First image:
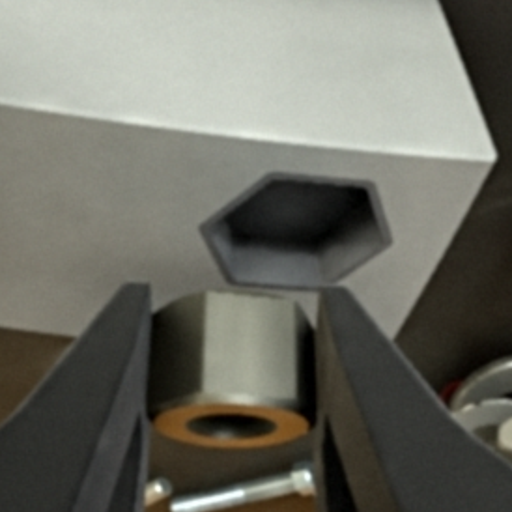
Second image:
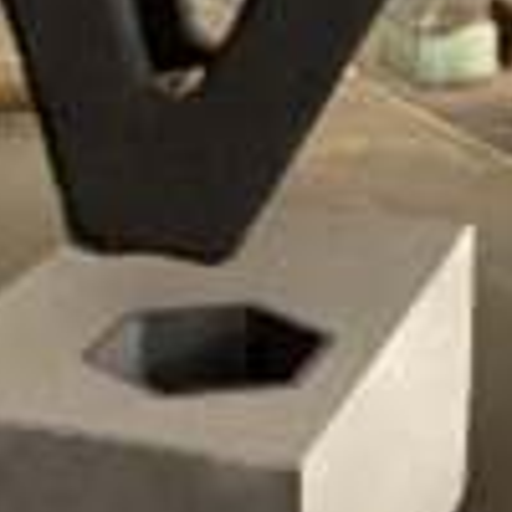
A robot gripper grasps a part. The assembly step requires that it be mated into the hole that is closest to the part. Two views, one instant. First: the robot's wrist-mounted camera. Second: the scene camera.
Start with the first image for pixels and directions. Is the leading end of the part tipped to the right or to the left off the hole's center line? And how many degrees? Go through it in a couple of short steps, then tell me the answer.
Leading end at (233,319)
10 mm back along its center line: (231,399)
If it were straight, that would be at (239,392)
The difference has a component of 8.6 px to the left
At about 9.25 px/mm, that's 8.6 / 9.25 = 0.9 mm
Its tail end leans asin(0.9 / 10) = 5° that way, so its leading end points to the right
Answer: Right, 5°

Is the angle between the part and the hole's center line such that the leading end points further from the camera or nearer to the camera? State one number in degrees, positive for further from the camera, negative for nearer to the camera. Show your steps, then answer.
If it were straight, the part would be seen about 55° from end-on
It's seen about 66° from end-on
Its tail end leans 66 - 55 = 11° further from the camera, so its leading end points nearer to the camera
Answer: -11

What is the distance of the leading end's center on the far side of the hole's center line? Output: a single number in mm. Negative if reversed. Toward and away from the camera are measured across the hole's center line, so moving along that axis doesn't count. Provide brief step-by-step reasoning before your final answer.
The first image: leading end at (233,319), hole at (298,236)
The second image: leading end at (172,229), hole at (210,346)
Let g be the gap along the axis, d the offset away from the first image's camera, and s the offset to the right in the first image
s ≈ -8.4 mm
In the first image it looks 8.6 mm out along the axis: 0.77 g + 0.63 d + 0.03 s = 8.6
In the second image it looks -3.2 mm across the axis (right is positive): -1.0 d - 0.07 s = -3.2
Solving: g = 8.4 mm, d = 3.8 mm
Answer: 3.8
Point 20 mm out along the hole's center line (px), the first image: (318,378)
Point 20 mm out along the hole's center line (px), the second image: (201,131)
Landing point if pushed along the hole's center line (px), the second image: (176,312)
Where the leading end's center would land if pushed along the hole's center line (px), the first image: (229,263)
